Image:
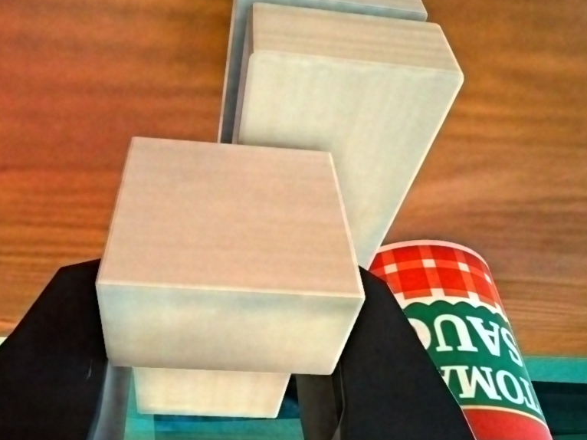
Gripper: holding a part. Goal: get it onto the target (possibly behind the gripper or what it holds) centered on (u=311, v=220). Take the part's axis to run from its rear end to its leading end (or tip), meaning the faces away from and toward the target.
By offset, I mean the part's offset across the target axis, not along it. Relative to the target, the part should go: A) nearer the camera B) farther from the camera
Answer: A

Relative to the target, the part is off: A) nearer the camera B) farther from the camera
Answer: B

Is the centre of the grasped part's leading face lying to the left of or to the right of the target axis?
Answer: Left

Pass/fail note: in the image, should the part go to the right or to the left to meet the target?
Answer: To the right

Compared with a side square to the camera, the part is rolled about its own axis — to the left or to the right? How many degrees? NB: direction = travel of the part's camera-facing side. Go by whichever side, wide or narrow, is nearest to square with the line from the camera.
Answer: Right, 3°

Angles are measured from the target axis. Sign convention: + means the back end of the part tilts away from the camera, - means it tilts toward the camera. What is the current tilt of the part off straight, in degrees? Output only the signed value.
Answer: -5

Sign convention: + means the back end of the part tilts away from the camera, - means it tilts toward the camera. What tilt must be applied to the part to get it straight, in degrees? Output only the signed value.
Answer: +5

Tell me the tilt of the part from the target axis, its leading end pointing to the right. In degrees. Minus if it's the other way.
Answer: -1

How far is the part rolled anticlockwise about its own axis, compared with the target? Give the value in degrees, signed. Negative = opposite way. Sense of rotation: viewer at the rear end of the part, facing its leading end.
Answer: +1

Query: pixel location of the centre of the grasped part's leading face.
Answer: x=218, y=276

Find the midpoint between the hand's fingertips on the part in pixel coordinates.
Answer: x=219, y=286

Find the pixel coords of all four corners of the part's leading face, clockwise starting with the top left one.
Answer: x=130, y=133, x=332, y=149, x=273, y=364, x=144, y=359

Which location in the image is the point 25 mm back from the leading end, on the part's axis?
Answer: x=216, y=399

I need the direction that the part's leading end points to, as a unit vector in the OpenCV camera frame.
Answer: [-0.02, -0.72, 0.70]

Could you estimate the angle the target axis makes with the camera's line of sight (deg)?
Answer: 48°

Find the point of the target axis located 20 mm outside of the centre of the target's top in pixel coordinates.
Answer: x=323, y=316

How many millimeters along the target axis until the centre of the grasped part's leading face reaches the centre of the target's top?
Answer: 4.8 mm

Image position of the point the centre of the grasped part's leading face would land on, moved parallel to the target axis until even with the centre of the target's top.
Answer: x=219, y=256

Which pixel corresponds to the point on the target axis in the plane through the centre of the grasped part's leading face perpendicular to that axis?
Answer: x=314, y=240
